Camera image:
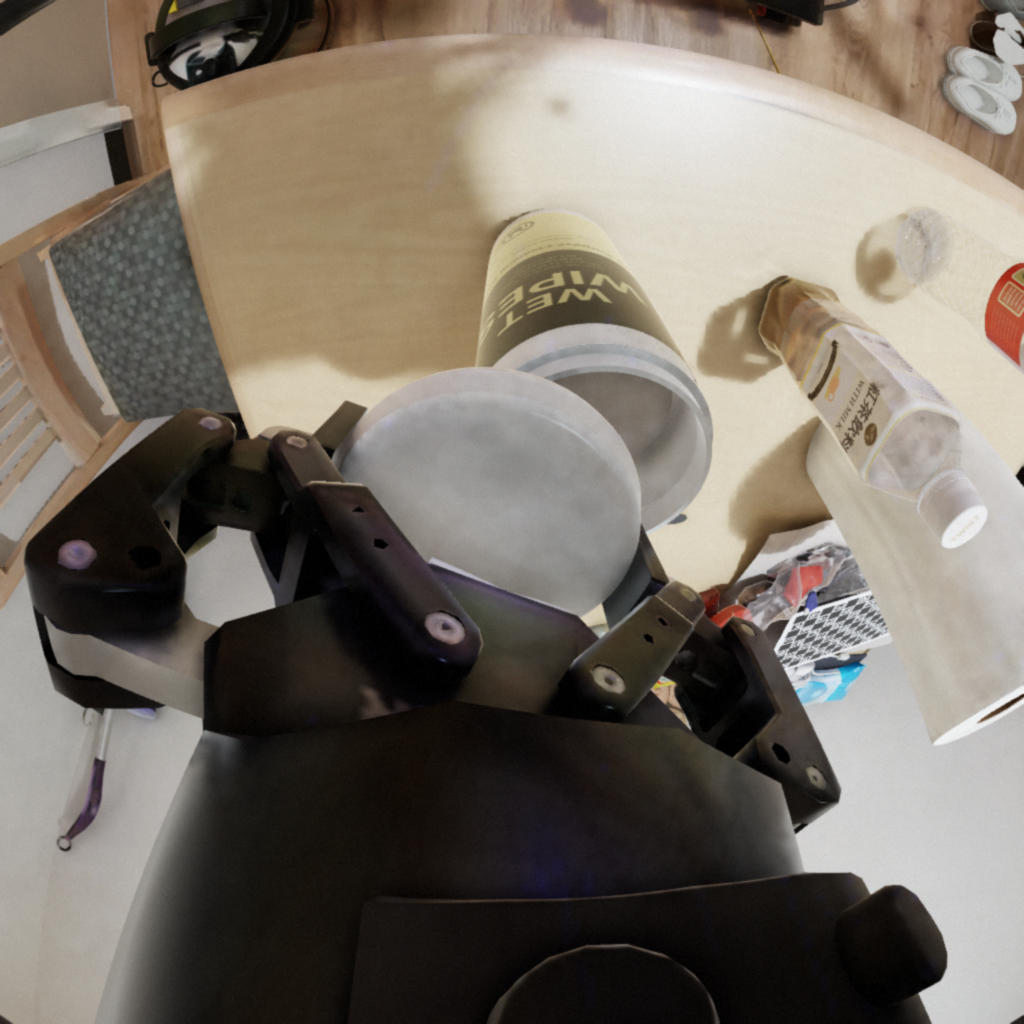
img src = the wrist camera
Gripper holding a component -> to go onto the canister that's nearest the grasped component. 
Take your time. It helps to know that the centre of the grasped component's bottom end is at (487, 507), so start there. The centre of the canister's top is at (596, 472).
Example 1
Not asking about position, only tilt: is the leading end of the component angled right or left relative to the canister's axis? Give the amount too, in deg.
0.9° right

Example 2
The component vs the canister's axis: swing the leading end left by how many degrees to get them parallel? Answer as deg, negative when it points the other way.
+0.9

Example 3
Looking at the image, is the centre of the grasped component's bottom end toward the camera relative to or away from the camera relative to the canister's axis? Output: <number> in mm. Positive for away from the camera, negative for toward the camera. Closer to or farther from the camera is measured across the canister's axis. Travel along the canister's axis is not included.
-8

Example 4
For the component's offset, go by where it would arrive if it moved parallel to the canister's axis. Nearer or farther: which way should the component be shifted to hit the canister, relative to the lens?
Farther

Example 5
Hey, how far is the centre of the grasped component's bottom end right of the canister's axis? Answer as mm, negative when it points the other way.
-33

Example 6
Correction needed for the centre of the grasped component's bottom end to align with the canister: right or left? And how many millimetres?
33 mm right

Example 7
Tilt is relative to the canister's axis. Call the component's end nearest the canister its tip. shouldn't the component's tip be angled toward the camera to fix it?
yes

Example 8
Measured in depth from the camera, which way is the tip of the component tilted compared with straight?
Away from the camera

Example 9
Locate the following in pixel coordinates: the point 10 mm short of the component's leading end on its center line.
(484, 529)

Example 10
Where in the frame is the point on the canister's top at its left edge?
(474, 479)

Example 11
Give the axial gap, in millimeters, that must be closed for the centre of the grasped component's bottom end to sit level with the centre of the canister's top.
21 mm

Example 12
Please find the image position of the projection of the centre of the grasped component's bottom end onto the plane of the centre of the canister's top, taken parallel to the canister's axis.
(490, 459)

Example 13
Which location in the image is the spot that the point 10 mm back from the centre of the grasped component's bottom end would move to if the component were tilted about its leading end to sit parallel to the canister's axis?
(485, 534)

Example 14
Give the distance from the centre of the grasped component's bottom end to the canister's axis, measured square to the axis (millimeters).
34
